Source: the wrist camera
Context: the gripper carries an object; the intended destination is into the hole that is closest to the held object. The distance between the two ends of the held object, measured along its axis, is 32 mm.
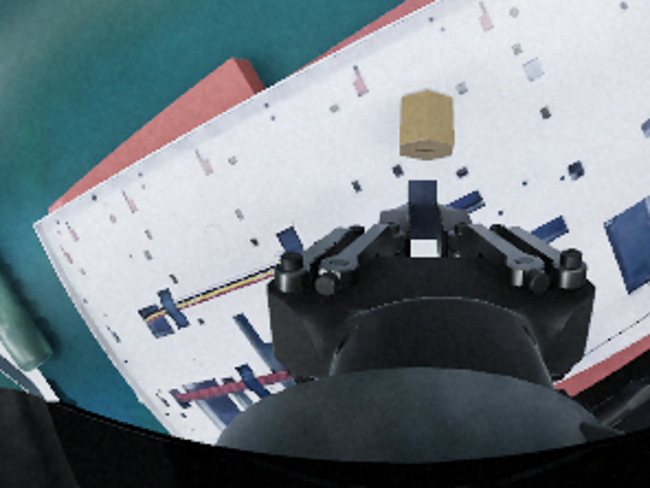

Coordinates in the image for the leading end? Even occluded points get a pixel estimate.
(422, 179)
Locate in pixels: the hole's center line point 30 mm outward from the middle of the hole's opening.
(426, 204)
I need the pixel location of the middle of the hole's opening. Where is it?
(426, 150)
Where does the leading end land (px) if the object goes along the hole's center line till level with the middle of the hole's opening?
(422, 149)
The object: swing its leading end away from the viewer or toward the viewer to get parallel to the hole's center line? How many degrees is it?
5° away
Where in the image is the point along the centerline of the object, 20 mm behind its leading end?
(422, 217)
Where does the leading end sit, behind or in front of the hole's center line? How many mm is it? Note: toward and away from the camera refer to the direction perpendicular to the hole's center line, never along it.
Unclear from this view: somewhere between 7.0 mm in front and 7.0 mm behind. I'd look again from closer, or from another side.
